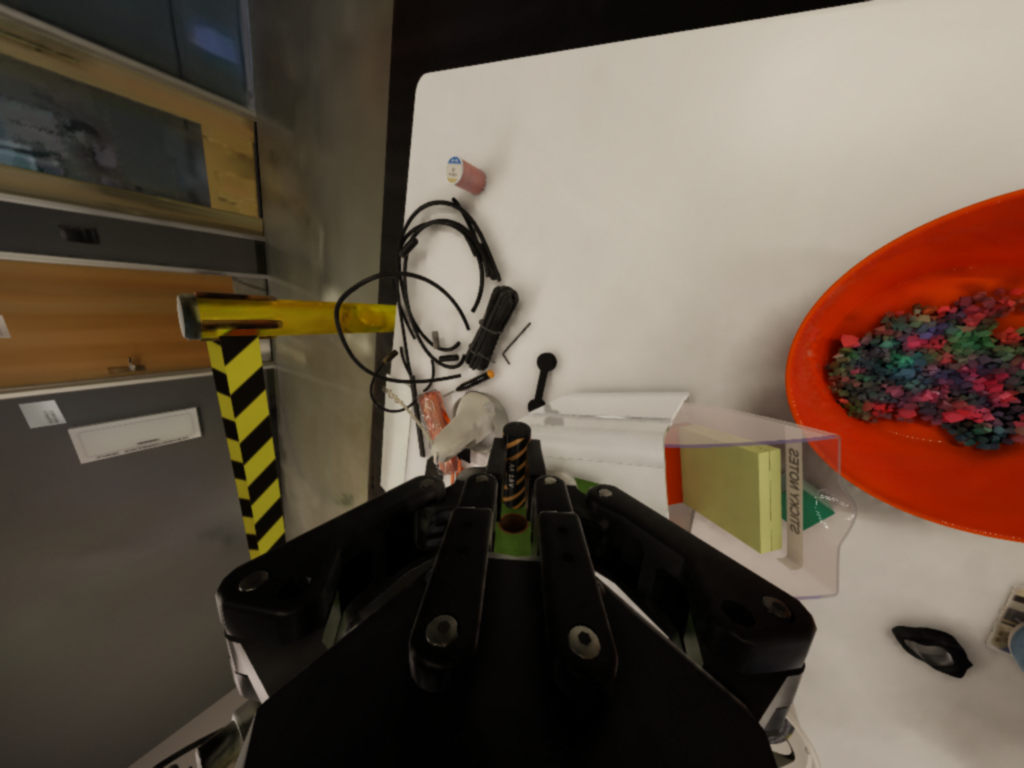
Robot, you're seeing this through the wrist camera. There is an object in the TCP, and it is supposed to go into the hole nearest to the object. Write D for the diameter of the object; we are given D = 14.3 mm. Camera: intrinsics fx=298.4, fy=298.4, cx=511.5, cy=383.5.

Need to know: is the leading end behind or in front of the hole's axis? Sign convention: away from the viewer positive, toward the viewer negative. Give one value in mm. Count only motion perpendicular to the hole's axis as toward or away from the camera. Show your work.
Leading end at [514, 501], hole at [513, 523]
Gap along the axis ≈ 11.3 mm
Pushed straight in, it lands at [513, 518]
Its miss has a component of 4.9 px away from the viewer
Scale that way ≈ 1.18 px/mm
Offset = 4.9 / 1.18 = 4.2 mm
=> 4.2

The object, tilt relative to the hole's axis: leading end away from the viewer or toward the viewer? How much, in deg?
13° away

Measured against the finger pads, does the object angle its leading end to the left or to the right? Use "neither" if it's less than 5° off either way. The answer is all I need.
neither

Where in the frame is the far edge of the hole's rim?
[513, 514]

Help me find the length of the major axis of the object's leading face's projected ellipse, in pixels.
24

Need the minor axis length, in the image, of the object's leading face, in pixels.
19

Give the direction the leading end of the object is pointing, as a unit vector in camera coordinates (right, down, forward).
[-0.02, 0.90, 0.44]

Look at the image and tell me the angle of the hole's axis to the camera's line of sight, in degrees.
52

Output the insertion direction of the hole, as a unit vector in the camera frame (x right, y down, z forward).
[-0.02, 0.97, 0.23]
